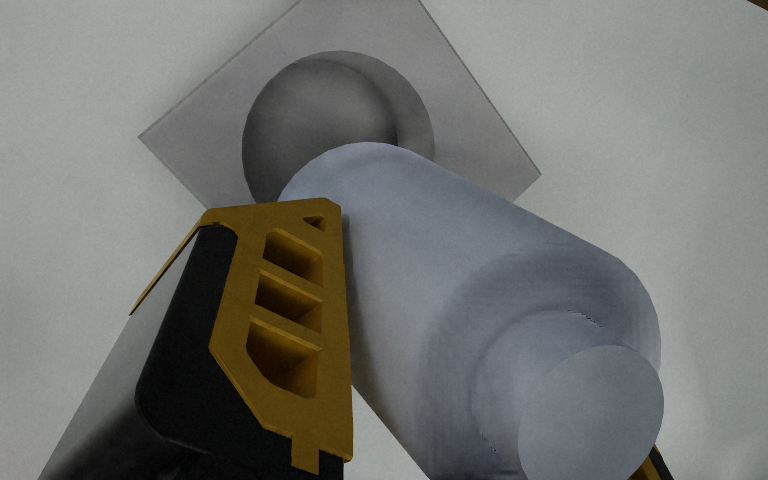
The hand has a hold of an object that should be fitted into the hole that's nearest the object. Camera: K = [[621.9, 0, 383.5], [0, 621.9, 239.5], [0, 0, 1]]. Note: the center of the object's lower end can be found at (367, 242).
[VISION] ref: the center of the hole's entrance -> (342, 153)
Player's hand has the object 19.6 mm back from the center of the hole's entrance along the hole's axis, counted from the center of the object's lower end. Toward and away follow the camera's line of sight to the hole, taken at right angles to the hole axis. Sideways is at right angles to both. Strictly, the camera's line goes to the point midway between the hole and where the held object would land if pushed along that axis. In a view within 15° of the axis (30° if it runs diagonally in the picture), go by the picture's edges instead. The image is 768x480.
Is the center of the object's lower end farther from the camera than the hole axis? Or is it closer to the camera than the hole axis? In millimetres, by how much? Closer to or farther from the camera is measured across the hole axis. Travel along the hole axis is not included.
Farther, 13.4 mm

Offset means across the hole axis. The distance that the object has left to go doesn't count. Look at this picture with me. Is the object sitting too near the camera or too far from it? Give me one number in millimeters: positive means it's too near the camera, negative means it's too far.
-13.4 mm

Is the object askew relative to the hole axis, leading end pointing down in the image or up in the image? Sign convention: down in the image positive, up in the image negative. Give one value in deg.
-1

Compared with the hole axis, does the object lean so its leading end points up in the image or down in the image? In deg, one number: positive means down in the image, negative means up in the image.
-1

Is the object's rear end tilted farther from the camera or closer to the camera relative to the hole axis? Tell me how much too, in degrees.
Farther, 1 degree

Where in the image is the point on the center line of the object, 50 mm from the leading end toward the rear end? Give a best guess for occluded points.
(429, 292)

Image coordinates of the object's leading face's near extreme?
(277, 200)

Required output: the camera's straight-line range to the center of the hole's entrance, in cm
19.6 cm

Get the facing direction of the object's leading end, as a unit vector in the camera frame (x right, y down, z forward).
[-0.30, -0.22, 0.93]

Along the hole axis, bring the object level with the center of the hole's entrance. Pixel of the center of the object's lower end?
(350, 230)

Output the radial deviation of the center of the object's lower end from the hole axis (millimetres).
24.6 mm
